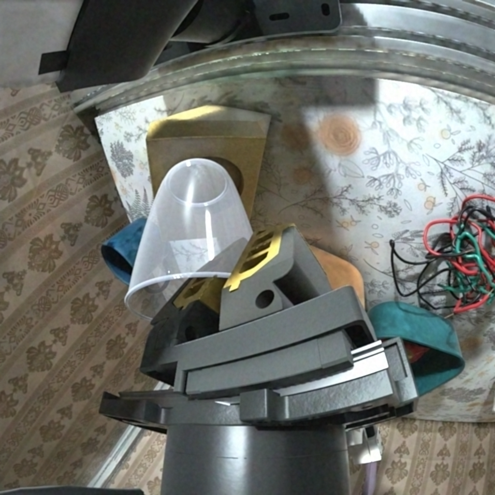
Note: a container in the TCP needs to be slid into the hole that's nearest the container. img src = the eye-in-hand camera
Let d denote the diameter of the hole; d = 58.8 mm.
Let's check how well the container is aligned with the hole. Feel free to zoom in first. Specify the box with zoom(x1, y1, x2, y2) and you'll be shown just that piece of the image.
zoom(50, 90, 290, 330)
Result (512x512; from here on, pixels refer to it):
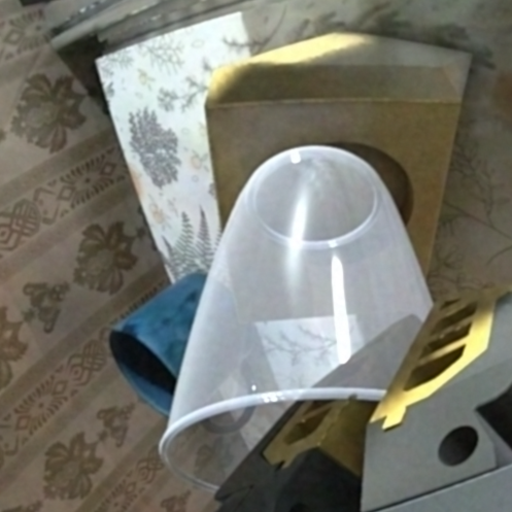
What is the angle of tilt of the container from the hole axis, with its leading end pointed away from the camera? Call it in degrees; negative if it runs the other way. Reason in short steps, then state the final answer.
If it were straight, the container would be seen about 37° from end-on
It's seen about 43° from end-on
Its tail end leans 43 - 37 = 6° farther from the camera, so its leading end points closer to the camera
Answer: -6
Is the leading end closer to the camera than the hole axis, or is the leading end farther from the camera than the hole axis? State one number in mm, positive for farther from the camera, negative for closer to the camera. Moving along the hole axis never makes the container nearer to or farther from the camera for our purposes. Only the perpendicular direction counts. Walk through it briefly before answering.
Leading end at [314, 199], hole at [336, 209]
Gap along the axis ≈ 4.2 mm
Pushed straight in, it lands at [314, 192]
Its miss has a component of 19.4 px closer to the camera
Scale that way ≈ 2.15 px/mm
Offset = 19.4 / 2.15 = 9.0 mm
Answer: -9.0
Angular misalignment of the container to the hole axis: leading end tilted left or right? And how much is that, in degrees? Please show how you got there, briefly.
Leading end at [314, 199]
50 mm back along its center line: [315, 315]
If it were straight, that would be at [325, 304]
The difference has a component of 12.3 px left
At about 3.41 px/mm, that's 12.3 / 3.41 = 3.6 mm
Its tail end leans asin(3.6 / 50) = 4° that way, so its leading end points right
Answer: 4 degrees right
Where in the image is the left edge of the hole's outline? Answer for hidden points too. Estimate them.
[258, 220]
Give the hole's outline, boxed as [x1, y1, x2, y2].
[257, 141, 413, 265]
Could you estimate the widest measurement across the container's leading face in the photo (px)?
139
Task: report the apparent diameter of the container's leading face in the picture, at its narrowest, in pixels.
101
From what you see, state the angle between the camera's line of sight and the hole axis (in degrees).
38
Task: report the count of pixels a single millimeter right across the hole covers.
2.7
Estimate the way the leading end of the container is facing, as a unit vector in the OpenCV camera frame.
[-0.13, -0.85, 0.52]
